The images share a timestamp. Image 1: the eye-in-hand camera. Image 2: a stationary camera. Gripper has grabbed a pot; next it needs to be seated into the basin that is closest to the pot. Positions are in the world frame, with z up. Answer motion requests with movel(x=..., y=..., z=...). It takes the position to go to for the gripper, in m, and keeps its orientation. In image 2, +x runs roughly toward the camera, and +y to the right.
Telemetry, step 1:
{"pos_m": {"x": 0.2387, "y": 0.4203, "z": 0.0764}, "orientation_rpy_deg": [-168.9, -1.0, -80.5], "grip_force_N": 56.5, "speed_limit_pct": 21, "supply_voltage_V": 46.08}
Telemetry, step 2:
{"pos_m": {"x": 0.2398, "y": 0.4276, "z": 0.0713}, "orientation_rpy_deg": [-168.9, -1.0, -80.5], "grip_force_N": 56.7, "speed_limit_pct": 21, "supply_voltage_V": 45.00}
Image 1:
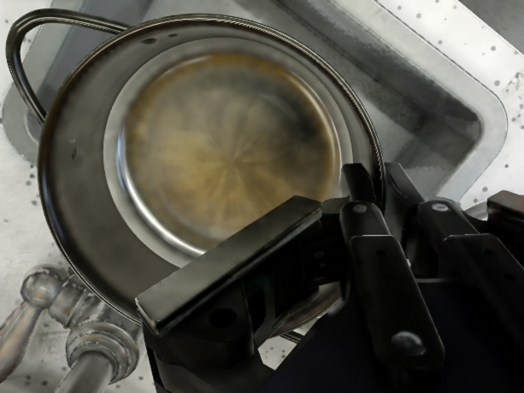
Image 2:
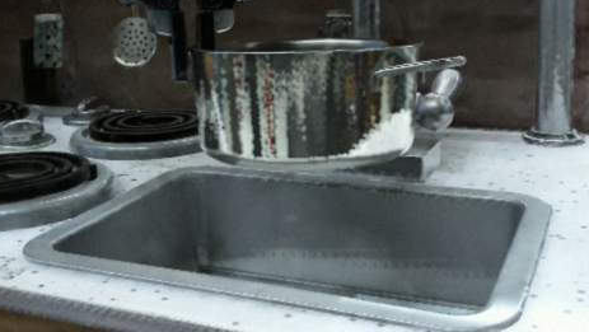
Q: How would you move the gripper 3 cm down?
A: movel(x=0.2398, y=0.4276, z=0.0413)
